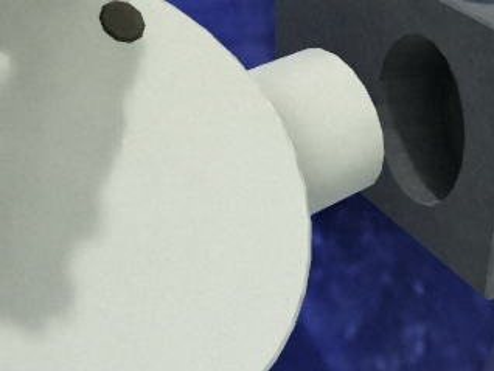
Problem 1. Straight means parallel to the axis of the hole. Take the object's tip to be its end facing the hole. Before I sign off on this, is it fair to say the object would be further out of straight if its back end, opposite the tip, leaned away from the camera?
No

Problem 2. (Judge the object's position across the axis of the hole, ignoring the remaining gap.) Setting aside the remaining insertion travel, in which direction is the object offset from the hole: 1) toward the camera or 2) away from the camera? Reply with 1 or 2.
2

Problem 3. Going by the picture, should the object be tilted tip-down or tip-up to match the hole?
tip-down

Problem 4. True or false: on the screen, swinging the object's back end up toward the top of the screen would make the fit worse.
False

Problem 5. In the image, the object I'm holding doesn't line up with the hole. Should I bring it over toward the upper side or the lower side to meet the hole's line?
lower

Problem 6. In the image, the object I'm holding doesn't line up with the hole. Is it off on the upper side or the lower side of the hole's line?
upper

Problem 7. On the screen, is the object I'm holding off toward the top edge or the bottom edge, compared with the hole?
top
